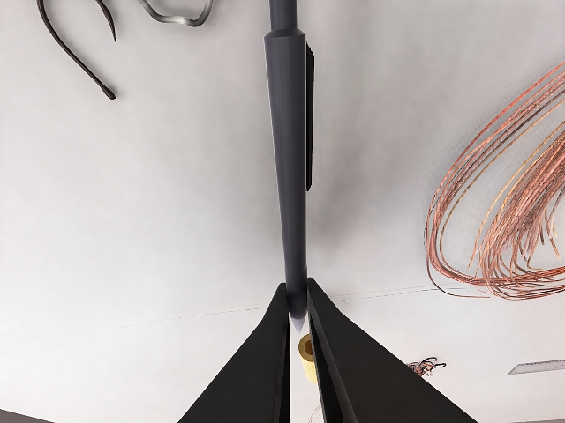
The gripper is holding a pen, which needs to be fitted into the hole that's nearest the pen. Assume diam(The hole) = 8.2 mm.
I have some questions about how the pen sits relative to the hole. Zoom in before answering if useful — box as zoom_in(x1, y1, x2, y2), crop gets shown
zoom_in(250, 270, 350, 370)
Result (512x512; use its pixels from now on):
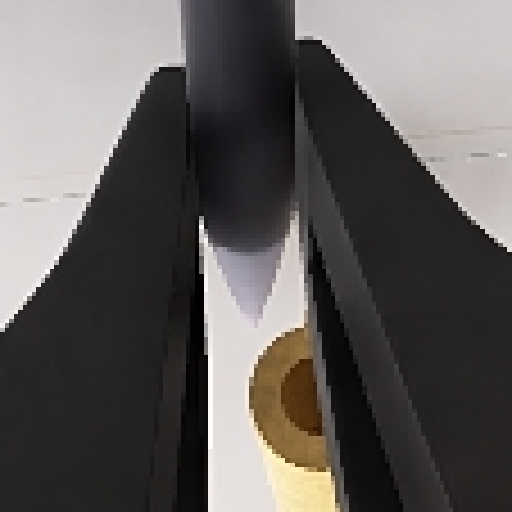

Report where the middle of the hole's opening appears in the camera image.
(317, 395)

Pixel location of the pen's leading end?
(252, 325)

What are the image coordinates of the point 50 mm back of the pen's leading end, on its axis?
(243, 53)

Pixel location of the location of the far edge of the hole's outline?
(308, 357)

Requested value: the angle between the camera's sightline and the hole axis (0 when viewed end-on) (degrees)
20°

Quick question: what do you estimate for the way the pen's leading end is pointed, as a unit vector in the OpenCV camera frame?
[0.06, 0.77, 0.64]

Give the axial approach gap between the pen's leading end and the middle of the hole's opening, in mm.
15 mm

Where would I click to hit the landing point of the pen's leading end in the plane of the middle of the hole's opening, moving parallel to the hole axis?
(266, 380)

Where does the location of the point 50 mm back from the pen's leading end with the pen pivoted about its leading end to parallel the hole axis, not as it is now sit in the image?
(184, 63)

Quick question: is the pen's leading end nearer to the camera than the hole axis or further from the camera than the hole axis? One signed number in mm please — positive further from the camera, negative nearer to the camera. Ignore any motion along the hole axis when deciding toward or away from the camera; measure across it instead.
3

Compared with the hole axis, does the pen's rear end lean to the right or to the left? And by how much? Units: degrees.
Right, 6°

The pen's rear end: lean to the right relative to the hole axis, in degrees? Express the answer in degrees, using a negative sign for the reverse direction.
6

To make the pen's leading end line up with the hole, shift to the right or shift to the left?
Right

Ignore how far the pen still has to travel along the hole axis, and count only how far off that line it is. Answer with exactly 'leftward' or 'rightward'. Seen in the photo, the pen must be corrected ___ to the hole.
rightward
